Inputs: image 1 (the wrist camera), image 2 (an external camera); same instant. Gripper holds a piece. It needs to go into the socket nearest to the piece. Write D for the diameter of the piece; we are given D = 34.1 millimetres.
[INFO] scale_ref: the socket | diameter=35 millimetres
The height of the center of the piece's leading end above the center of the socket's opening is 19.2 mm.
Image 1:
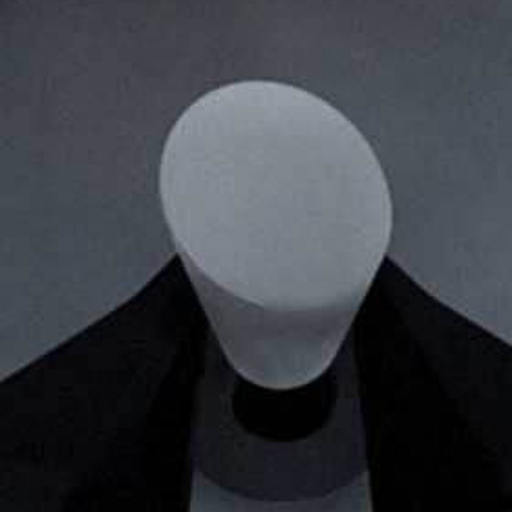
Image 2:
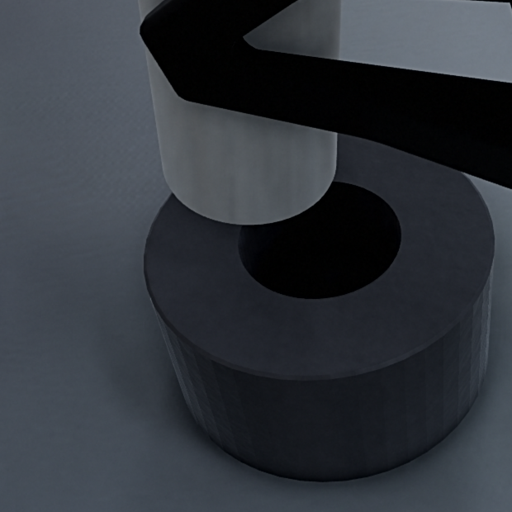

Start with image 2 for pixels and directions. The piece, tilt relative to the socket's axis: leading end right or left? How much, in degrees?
6 deg left
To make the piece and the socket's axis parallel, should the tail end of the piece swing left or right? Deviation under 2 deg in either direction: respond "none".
Left
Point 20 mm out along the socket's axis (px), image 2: (310, 166)
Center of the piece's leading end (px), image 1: (280, 333)
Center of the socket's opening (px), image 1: (282, 388)
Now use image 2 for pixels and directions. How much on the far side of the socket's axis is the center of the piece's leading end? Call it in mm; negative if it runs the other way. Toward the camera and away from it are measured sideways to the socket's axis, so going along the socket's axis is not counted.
+3.4
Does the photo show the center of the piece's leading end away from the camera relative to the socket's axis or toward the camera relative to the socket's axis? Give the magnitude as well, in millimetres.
3.4 mm away
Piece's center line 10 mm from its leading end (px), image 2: (248, 128)
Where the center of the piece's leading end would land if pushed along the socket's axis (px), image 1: (280, 352)
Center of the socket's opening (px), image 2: (319, 236)
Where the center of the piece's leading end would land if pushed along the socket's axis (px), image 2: (263, 234)
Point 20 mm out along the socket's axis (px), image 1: (281, 371)
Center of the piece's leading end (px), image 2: (250, 167)
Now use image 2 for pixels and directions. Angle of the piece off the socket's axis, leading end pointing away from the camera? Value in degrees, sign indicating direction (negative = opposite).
+1
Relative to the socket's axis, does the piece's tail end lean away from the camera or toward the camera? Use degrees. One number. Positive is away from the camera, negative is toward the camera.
-1
